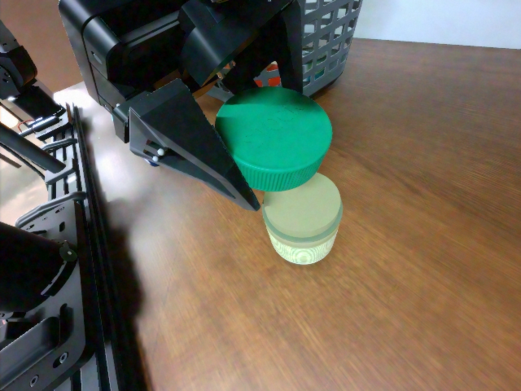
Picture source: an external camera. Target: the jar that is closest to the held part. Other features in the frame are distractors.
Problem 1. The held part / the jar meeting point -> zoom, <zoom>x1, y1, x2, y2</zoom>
<zoom>210, 70, 420, 280</zoom>
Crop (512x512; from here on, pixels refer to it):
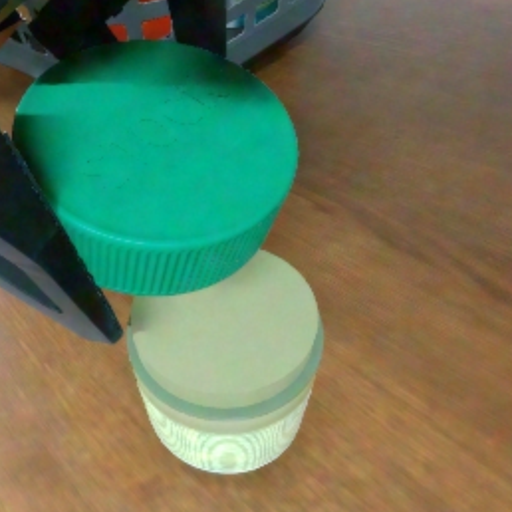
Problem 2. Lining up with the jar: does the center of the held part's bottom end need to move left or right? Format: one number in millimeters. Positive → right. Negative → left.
17.0
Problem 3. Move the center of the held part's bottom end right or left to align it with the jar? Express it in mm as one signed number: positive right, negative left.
17.0
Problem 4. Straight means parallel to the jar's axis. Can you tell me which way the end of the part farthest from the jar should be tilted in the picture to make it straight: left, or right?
Left
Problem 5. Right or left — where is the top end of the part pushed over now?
It is pushed over to the right.
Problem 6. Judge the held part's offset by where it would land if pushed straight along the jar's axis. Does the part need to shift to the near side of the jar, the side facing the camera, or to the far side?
near
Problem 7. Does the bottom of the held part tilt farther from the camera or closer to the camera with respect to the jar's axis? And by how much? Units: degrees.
Farther, 10 deg
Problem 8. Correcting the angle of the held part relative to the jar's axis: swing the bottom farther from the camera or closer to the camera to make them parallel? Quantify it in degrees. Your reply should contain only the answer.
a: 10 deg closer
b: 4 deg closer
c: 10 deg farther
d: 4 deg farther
a
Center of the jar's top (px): (219, 309)
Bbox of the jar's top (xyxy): [130, 243, 317, 393]
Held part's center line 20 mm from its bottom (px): (156, 126)
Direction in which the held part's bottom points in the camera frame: [-0.04, 0.45, 0.89]
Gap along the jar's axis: 44.0 mm
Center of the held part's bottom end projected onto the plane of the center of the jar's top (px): (166, 288)
